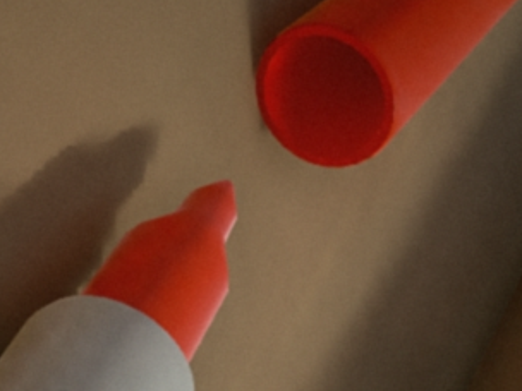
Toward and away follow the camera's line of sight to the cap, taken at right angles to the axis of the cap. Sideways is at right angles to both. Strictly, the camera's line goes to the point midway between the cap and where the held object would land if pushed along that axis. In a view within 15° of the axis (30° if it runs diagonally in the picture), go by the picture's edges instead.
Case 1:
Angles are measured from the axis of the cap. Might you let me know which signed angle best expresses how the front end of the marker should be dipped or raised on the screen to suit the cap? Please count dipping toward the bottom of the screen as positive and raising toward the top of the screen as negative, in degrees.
+10°

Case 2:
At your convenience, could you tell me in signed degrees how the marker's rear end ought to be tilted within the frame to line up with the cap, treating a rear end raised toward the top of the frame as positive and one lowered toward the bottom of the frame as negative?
+10°

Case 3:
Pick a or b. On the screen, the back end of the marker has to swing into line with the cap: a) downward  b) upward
b
